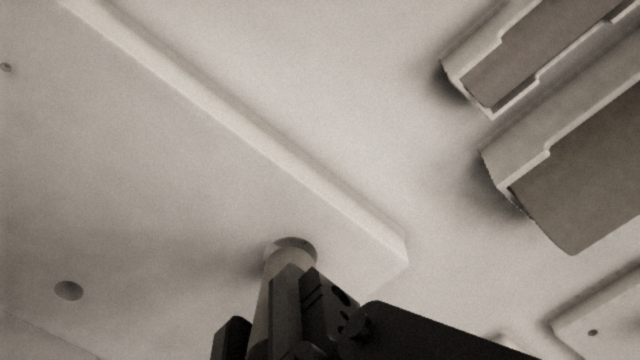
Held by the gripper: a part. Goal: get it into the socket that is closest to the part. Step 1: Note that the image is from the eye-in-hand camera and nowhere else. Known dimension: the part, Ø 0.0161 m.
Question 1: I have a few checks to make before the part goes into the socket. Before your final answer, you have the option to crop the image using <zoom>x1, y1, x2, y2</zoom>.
<zoom>230, 210, 340, 320</zoom>
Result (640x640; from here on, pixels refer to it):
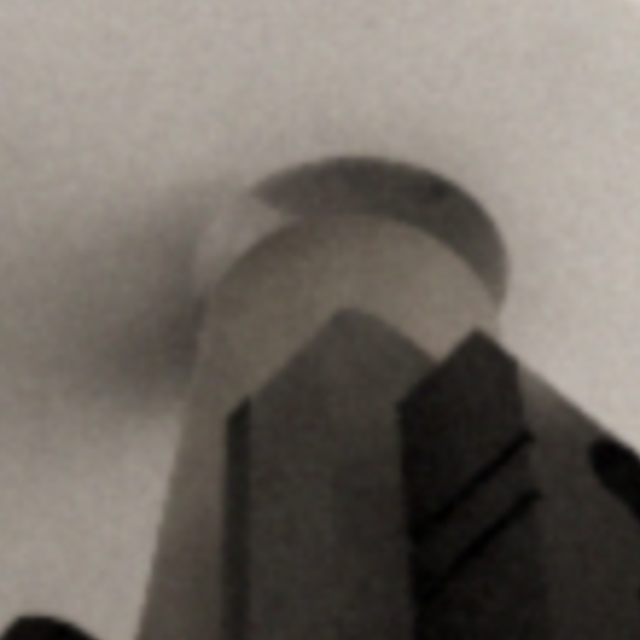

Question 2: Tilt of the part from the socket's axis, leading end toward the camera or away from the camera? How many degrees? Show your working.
If it were straight, the part would be seen about 44° from end-on
It's seen about 28° from end-on
Its back end leans 44 - 28 = 16° toward the camera, so its leading end points away from the camera
=> away, 16°

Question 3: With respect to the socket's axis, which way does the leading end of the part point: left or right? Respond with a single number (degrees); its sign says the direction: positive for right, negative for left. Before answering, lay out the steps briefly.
Leading end at (352, 346)
10 mm back along its center line: (340, 439)
If it were straight, that would be at (353, 483)
The difference has a component of 12.6 px left
At about 19.69 px/mm, that's 12.6 / 19.69 = 0.6 mm
Its back end leans asin(0.6 / 10) = 3° that way, so its leading end points right
=> 3
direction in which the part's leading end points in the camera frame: [0.02, -0.34, 0.94]
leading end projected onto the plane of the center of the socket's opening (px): (351, 281)
